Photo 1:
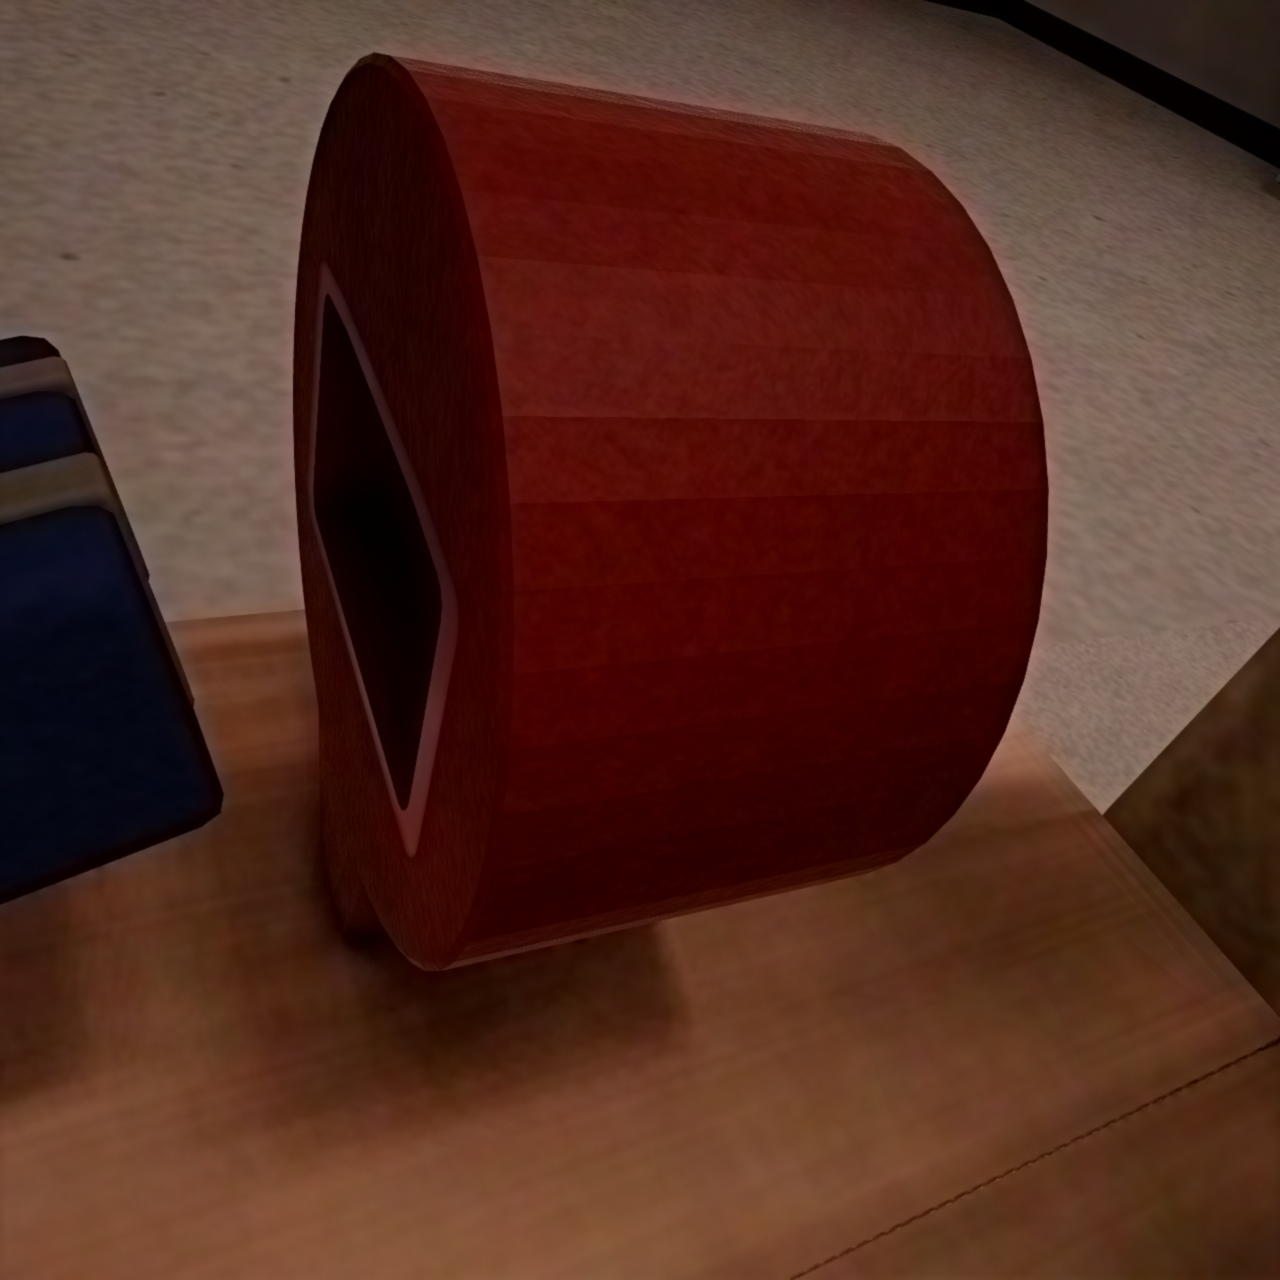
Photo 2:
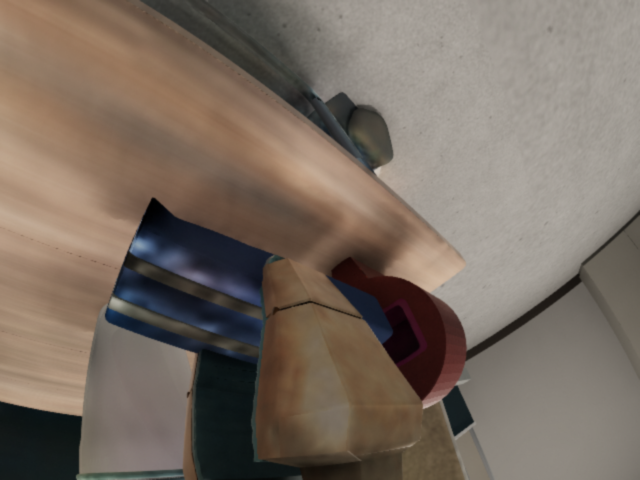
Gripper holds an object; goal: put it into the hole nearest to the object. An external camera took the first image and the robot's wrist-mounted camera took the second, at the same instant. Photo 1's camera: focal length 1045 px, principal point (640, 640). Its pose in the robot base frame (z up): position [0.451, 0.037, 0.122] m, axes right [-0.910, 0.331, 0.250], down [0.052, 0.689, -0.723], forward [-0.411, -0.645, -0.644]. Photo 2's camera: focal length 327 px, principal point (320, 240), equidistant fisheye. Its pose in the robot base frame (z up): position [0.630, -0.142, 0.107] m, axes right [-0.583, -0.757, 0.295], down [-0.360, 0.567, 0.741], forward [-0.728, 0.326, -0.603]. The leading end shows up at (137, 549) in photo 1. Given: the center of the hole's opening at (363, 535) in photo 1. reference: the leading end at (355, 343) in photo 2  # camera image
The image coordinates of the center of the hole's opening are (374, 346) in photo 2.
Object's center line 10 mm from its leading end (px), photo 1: (36, 577)
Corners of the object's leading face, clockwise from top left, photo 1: (49, 314), (141, 548), (239, 821), (131, 550)
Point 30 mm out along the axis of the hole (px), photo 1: (71, 547)
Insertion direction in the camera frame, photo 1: [0.89, -0.08, 0.44]
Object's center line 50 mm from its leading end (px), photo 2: (289, 322)
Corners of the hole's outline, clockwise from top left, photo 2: (334, 343), (399, 303), (421, 349), (349, 387)
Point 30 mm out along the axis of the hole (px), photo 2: (350, 343)
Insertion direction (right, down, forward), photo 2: [0.62, 0.33, 0.71]
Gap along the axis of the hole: 24 mm
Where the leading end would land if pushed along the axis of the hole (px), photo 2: (374, 346)
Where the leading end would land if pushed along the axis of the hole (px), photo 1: (363, 540)

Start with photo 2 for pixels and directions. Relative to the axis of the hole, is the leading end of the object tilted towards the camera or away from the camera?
Towards

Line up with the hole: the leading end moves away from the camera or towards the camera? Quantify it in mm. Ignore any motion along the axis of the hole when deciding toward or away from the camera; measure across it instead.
0 mm

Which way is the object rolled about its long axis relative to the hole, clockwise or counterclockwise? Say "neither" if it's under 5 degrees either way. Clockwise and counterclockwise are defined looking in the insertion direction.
Counterclockwise

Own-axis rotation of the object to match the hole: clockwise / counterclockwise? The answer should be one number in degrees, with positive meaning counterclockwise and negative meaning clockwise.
-9

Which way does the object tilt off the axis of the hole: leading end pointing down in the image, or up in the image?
Down

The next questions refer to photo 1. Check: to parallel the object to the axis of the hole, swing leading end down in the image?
Yes

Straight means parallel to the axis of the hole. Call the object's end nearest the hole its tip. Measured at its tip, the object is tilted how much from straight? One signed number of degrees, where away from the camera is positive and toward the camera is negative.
-2°
